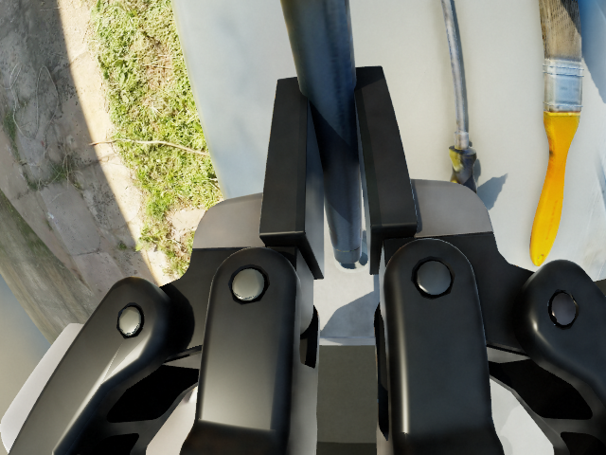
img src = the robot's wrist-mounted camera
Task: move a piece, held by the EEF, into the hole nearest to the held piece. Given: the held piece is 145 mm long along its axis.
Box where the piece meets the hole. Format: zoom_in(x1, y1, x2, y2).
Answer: zoom_in(280, 170, 400, 290)
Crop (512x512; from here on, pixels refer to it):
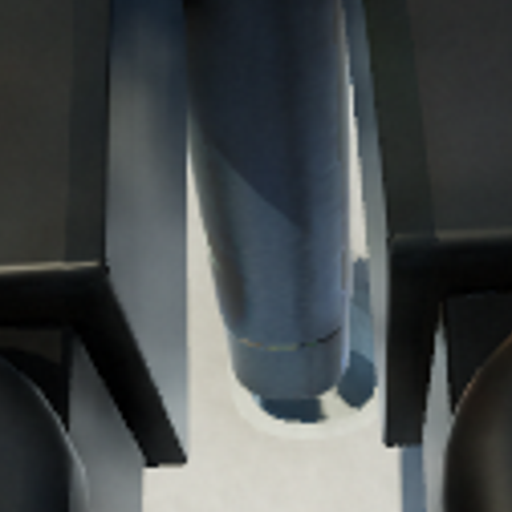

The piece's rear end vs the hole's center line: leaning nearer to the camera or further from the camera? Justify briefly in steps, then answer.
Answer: Leading end at x=290, y=351
30 mm back along its center line: x=271, y=163
If it were straight, that would be at x=247, y=191
The difference has a component of 22.3 px further from the camera
At about 12.19 px/mm, that's 22.3 / 12.19 = 1.8 mm
Its rear end leans asin(1.8 / 30) = 3° that way, so its leading end points nearer to the camera
Answer: further

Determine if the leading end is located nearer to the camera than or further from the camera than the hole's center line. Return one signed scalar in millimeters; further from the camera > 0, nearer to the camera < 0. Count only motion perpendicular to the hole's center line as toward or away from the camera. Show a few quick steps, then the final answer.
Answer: Leading end at x=290, y=351, hole at x=312, y=359
Gap along the axis ≈ 3.3 mm
Pushed straight in, it lands at x=293, y=364
Its miss has a component of 0.7 px nearer to the camera
Scale that way ≈ 9.95 px/mm
Offset = 0.7 / 9.95 = 0.1 mm
Answer: -0.1

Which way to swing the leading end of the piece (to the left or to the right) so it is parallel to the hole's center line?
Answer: right

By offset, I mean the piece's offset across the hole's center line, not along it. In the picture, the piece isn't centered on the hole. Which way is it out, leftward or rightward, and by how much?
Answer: Leftward, 1.8 mm

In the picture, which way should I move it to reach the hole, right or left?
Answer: right

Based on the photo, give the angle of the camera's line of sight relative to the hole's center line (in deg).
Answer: 22

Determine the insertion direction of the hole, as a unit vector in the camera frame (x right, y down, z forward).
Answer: [0.23, 0.45, 0.87]

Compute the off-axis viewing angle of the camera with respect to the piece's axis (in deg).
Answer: 27

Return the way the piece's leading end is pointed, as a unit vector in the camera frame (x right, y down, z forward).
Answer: [0.17, 0.51, 0.84]
